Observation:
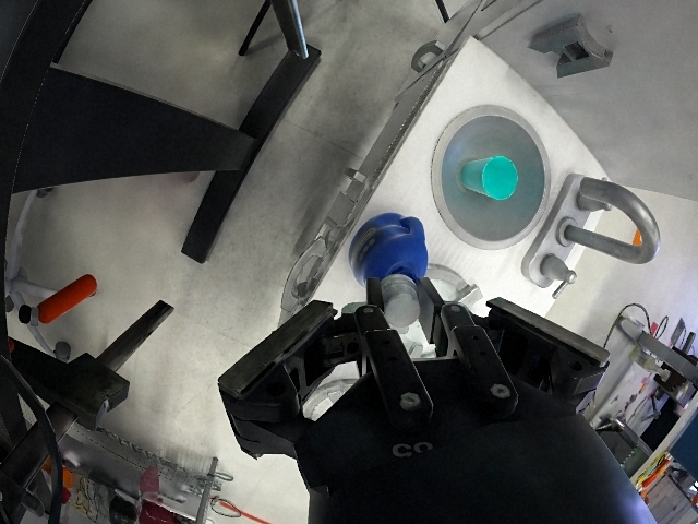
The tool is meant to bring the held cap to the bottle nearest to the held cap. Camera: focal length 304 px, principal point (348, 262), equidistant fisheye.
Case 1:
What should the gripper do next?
Tilt the held cap's back end 5° to the right, pivoting on its leading end. Shift the held cap 14 mm to the right and 6 mm toward the bottom of the picture. Then guide it straight on.

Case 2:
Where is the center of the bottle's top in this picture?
(404, 282)

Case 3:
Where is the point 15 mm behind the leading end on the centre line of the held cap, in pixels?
(400, 304)

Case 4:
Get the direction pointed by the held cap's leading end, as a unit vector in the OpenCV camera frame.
[-0.01, -0.32, 0.95]

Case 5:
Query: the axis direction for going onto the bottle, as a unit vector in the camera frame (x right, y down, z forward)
[-0.09, -0.29, 0.95]

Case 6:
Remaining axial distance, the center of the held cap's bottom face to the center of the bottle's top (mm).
31 mm

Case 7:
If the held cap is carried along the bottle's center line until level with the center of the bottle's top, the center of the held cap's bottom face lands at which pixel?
(385, 275)
